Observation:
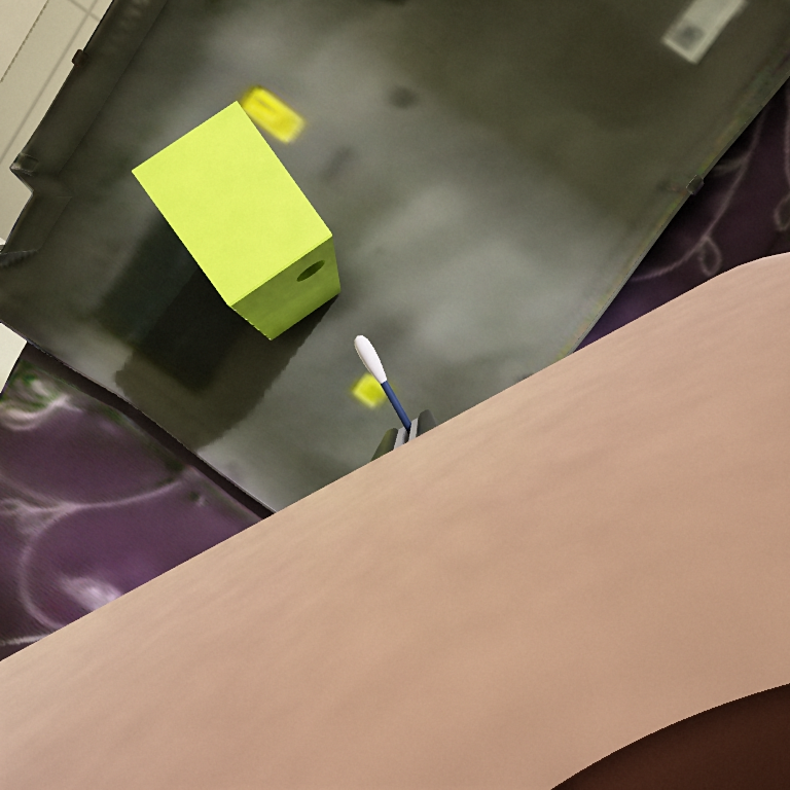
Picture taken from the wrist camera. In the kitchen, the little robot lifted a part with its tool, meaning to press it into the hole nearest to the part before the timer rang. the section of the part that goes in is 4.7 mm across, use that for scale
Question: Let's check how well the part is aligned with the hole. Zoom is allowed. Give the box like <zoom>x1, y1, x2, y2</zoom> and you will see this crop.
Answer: <zoom>210, 180, 470, 440</zoom>
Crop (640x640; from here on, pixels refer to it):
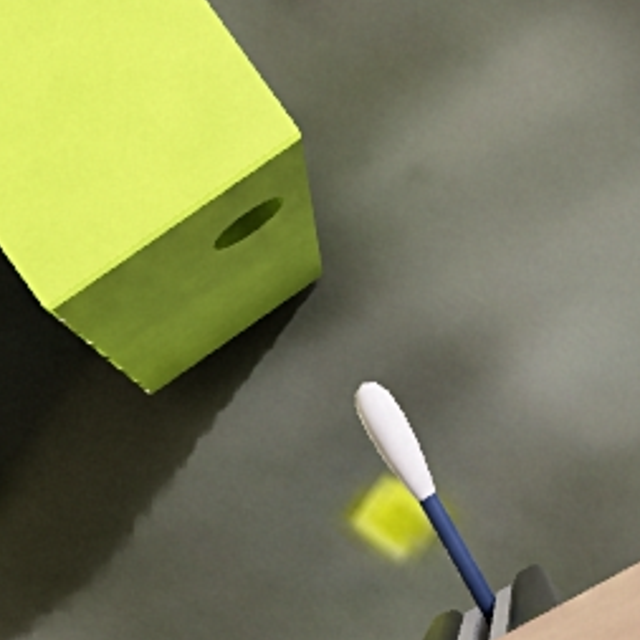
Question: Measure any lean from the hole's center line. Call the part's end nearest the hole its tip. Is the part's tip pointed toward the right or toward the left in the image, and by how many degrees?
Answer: Toward the right, 6.2°
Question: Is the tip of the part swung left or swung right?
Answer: It's swung right.
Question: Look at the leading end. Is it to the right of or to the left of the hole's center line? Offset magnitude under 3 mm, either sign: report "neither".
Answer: neither
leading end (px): (362, 383)
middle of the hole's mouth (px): (248, 223)
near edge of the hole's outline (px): (242, 214)
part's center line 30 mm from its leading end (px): (489, 606)
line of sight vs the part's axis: 89.7 degrees
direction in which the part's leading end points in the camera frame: [-0.49, -0.87, -0.11]
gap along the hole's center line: 23 mm
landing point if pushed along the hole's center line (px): (245, 219)
